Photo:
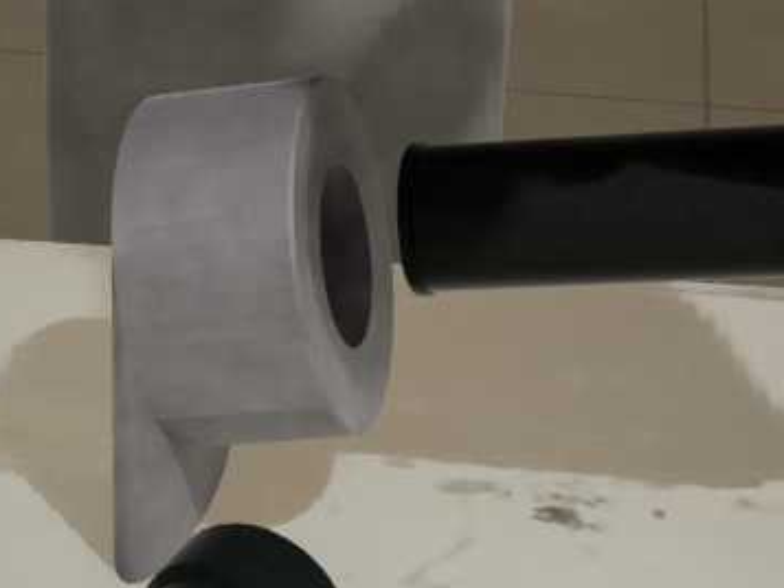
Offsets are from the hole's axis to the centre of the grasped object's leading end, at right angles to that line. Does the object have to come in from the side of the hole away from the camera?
Yes
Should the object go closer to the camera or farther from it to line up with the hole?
Closer
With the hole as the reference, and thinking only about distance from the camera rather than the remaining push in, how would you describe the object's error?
Further from the camera than the target
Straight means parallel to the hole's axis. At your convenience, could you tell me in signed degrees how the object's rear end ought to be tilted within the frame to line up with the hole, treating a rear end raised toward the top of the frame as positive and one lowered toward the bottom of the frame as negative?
+3°
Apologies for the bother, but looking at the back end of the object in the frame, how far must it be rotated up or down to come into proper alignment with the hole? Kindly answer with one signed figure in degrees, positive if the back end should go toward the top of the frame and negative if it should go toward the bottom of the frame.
+3°
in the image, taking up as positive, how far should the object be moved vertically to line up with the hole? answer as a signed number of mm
-4.3 mm
